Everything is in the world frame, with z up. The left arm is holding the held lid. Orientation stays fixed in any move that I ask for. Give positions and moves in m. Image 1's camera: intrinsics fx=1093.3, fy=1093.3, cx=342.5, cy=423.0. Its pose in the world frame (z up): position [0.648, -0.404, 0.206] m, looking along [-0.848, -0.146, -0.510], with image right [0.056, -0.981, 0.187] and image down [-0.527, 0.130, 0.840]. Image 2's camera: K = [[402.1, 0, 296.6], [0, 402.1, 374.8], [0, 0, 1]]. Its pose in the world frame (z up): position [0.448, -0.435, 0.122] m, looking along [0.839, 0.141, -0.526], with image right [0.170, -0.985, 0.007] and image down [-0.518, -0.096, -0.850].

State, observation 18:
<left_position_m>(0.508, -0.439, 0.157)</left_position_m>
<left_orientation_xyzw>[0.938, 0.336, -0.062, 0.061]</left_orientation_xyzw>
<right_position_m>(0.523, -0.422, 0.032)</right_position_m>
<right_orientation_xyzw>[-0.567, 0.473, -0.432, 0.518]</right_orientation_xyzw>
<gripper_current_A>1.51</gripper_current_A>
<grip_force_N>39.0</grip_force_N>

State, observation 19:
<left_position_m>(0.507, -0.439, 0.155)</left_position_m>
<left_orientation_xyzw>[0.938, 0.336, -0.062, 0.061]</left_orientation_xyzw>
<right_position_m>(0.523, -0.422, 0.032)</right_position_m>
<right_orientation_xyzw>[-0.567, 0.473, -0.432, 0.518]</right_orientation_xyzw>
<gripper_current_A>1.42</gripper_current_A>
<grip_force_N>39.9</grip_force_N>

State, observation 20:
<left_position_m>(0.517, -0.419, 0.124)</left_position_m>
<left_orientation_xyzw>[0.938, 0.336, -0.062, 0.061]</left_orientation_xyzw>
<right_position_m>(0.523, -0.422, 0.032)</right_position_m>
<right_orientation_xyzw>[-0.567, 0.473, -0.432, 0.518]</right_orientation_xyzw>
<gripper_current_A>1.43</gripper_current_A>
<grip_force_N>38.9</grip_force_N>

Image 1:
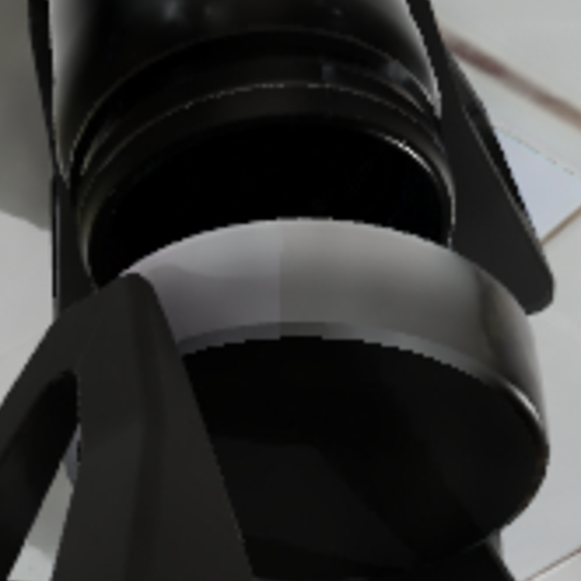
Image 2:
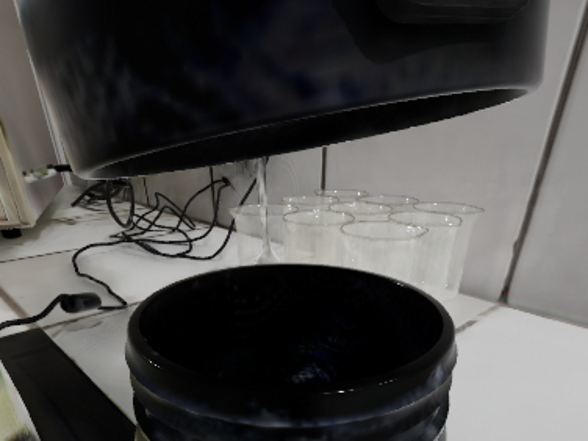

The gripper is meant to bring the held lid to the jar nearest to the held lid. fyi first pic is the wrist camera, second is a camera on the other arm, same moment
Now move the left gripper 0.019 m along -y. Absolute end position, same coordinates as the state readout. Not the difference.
(0.517, -0.438, 0.124)

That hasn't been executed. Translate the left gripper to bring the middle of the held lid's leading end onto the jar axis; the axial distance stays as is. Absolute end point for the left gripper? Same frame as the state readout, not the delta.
(0.514, -0.418, 0.124)
